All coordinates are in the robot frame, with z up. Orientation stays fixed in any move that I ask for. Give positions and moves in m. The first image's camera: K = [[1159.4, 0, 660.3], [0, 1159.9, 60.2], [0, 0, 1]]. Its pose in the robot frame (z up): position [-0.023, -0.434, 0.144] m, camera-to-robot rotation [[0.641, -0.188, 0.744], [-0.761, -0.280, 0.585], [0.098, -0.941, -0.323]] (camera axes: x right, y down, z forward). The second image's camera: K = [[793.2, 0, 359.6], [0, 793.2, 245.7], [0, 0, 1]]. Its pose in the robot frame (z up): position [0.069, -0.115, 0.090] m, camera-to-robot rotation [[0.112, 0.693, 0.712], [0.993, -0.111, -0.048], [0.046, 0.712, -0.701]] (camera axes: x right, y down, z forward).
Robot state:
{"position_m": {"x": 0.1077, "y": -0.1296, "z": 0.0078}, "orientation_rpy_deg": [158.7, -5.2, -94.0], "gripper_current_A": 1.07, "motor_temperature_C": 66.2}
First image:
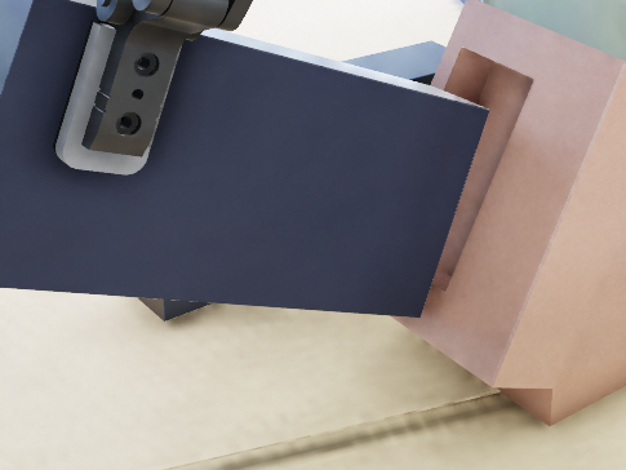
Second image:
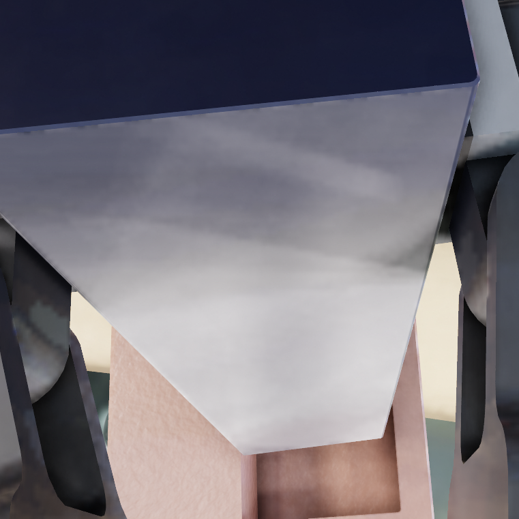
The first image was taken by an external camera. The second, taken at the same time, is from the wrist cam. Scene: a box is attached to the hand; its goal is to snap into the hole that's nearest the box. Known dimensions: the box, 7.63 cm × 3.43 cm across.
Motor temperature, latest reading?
66.2 C
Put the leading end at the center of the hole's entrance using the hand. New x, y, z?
{"x": 0.1211, "y": -0.1278, "z": 0.0164}
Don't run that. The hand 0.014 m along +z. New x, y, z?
{"x": 0.1077, "y": -0.1296, "z": 0.0218}
